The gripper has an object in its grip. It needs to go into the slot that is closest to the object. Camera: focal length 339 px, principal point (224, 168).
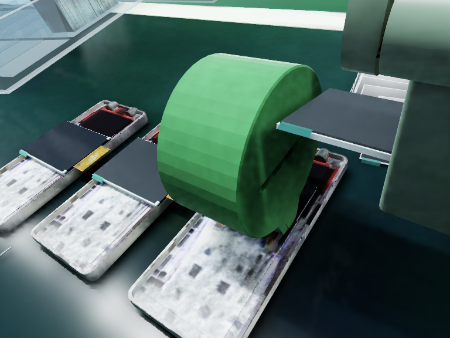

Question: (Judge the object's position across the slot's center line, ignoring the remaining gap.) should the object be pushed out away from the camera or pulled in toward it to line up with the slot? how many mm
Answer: pushed out away from the camera, 12.5 mm
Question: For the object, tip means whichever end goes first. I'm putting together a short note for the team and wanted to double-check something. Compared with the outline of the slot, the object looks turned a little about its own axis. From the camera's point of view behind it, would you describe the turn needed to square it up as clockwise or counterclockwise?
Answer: Counterclockwise
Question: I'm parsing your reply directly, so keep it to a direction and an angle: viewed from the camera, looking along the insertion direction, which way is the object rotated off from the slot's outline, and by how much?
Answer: clockwise 14°
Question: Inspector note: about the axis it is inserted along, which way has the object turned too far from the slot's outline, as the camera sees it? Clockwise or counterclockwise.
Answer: clockwise
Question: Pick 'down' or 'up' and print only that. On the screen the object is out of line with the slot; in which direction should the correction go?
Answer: down
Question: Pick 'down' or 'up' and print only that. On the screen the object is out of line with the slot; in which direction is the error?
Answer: up
